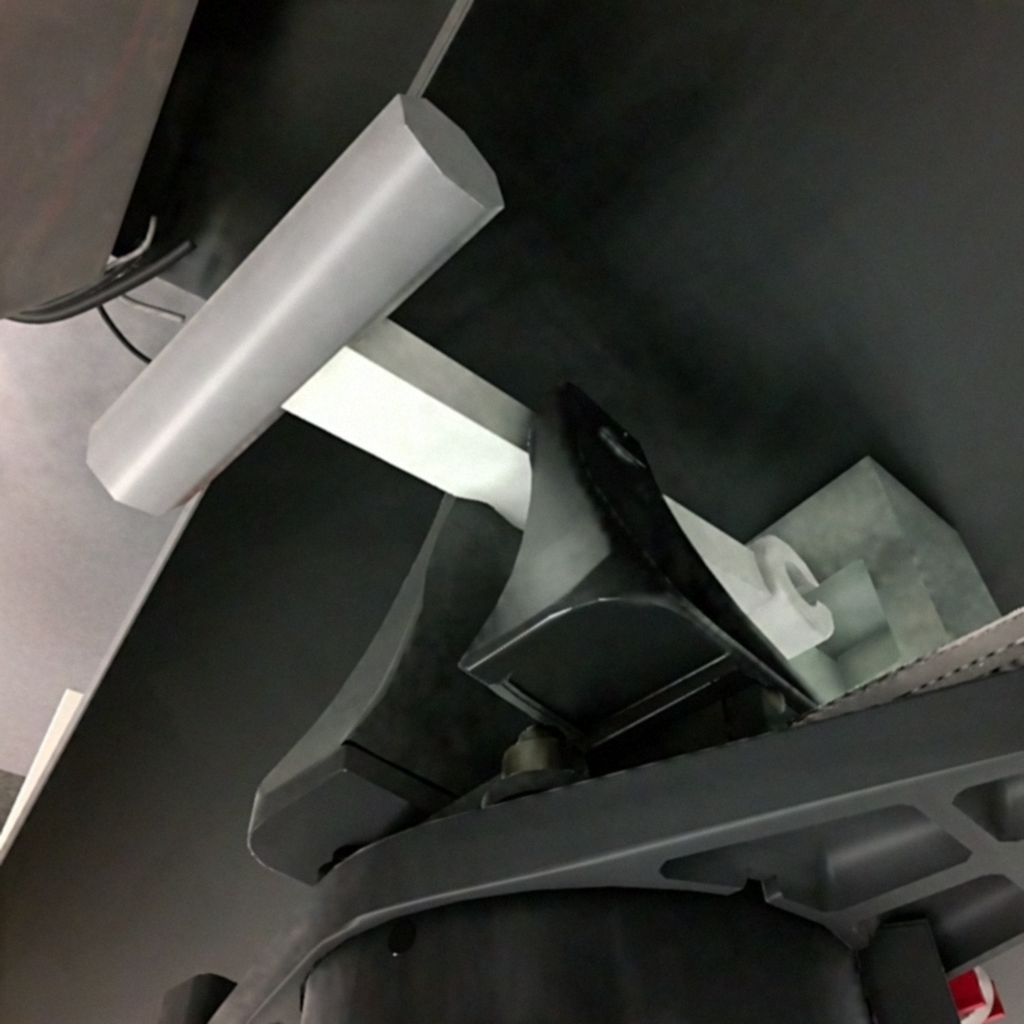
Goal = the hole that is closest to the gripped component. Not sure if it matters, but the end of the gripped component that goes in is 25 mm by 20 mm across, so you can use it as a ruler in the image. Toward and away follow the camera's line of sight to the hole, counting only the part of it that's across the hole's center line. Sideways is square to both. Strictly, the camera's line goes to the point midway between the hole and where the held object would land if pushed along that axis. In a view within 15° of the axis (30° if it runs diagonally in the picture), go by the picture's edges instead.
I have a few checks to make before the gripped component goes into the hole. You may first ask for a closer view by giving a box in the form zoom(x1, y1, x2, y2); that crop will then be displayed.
zoom(620, 490, 920, 790)
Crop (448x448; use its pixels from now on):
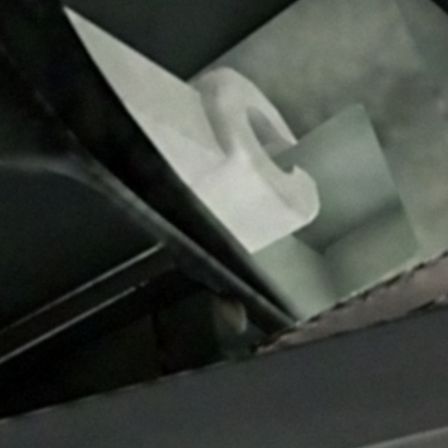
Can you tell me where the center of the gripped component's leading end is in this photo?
[251, 195]
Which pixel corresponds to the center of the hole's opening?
[317, 216]
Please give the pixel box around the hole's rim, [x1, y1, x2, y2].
[228, 98, 421, 340]
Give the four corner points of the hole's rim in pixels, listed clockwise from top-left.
[228, 186], [360, 98], [421, 252], [271, 340]
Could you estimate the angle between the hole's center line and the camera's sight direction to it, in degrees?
46.1
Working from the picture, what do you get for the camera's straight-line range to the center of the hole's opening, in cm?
22.7 cm
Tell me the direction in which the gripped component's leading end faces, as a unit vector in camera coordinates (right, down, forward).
[0.67, 0.35, 0.65]
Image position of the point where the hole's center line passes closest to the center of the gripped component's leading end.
[294, 200]
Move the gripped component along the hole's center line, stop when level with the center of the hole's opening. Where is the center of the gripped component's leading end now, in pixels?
[274, 211]
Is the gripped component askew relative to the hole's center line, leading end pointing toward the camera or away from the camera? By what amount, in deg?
16.3° away
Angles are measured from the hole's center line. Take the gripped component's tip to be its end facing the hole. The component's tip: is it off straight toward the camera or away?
Away, by 16.3°.
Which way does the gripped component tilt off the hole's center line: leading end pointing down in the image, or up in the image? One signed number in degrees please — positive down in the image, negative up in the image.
-2.9
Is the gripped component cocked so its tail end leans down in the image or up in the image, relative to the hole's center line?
down
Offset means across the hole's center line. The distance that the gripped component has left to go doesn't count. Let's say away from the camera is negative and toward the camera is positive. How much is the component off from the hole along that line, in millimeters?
-8 mm
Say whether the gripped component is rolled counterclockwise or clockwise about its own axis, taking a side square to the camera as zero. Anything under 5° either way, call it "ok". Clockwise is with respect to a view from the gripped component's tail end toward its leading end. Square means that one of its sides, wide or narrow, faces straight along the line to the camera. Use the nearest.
clockwise
